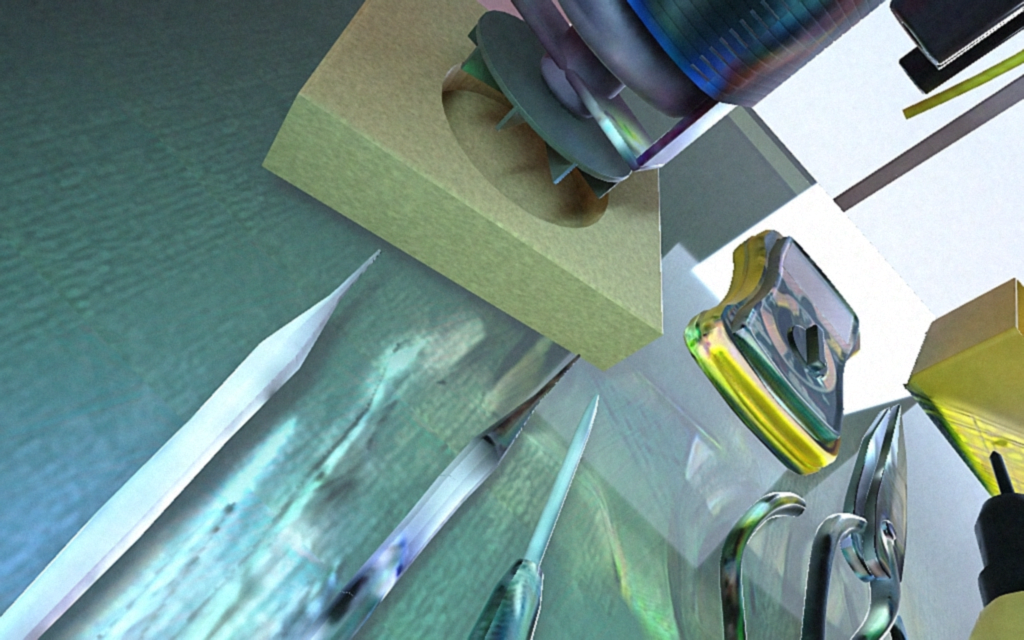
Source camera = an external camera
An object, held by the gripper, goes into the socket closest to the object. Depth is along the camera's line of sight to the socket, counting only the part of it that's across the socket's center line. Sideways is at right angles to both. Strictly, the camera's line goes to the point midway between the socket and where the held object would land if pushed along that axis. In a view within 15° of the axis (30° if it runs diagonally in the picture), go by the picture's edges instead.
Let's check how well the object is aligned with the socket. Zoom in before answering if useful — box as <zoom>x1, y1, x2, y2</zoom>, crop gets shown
<zoom>320, 0, 730, 410</zoom>
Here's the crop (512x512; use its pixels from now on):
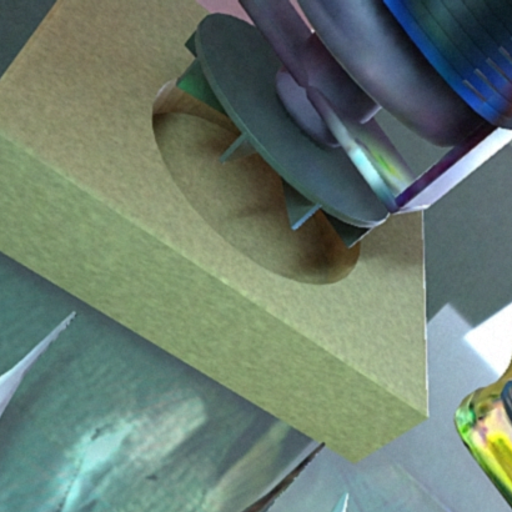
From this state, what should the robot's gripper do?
Swing the object's back end 2.6° to the left and 6.1° nearer to the camera, pivoting on its leading end. Shift the object 3.3 mm to the right and 4.6 mm nearer to the camera. Then slide it straight in.
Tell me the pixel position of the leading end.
x=275, y=144
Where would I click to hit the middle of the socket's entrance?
x=264, y=177
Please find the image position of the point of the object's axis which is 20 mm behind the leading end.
x=331, y=87
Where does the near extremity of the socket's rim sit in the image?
x=215, y=231
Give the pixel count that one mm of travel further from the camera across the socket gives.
1.9
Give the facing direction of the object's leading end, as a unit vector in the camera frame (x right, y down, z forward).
[-0.65, 0.50, 0.57]
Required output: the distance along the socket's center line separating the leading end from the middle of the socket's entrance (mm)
6.5
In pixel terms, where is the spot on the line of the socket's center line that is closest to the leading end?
x=279, y=160
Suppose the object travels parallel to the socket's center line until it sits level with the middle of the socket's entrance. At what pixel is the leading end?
x=260, y=161
